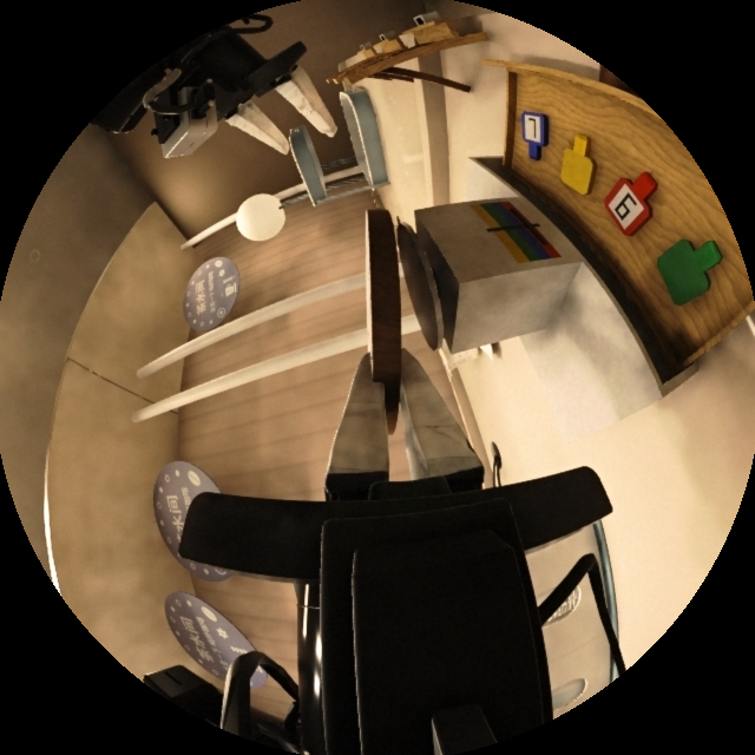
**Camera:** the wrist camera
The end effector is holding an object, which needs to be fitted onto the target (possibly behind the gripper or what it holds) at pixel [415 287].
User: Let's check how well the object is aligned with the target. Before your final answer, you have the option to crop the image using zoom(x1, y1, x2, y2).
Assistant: zoom(230, 190, 530, 490)
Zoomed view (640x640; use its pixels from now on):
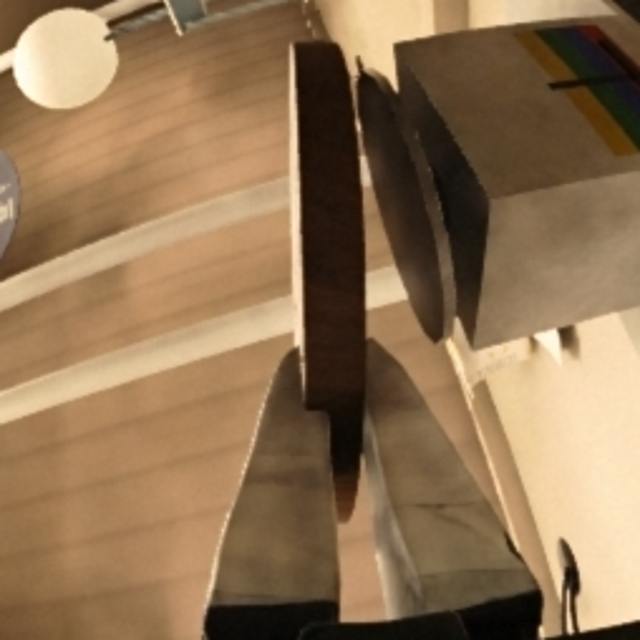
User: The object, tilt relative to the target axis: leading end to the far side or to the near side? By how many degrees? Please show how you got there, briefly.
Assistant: If it were straight, the object would be seen about 89° from end-on
It's seen about 85° from end-on
Its back end leans 89 - 85 = 4° to the near side, so its leading end points to the far side
Final answer: Far side, 4 deg
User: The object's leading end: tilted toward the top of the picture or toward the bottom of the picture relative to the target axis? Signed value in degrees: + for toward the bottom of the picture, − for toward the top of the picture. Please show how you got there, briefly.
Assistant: Leading end at [333, 282]
10 mm back along its center line: [299, 283]
If it were straight, that would be at [300, 292]
The difference has a component of 8.8 px toward the top of the picture
At about 3.44 px/mm, that's 8.8 / 3.44 = 2.6 mm
Its back end leans asin(2.6 / 10) = 15° that way, so its leading end points toward the bottom of the picture
Final answer: 15
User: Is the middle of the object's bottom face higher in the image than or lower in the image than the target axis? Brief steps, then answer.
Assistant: Leading end at [333, 282], target at [396, 208]
Gap along the axis ≈ 21.8 mm
Pushed straight on, it lands at [406, 263]
Its miss has a component of 55.8 px toward the bottom of the picture
Scale that way ≈ 3.55 px/mm
Offset = 55.8 / 3.55 = 15.7 mm
Final answer: Lower
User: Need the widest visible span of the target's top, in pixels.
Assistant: 284 px
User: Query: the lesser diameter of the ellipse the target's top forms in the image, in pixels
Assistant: 47 px
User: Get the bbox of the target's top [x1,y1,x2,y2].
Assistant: [355, 71, 444, 344]
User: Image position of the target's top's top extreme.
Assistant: [356, 76]
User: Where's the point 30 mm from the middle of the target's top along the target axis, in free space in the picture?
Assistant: [289, 237]
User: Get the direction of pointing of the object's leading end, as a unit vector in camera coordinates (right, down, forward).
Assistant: [1.00, -0.03, 0.04]
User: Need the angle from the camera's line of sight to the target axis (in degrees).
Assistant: 81 deg
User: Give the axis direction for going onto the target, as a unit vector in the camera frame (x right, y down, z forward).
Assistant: [0.96, -0.27, -0.07]
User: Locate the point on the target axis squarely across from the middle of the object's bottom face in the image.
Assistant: [318, 228]
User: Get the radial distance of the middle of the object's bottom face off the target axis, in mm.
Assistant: 18.9 mm
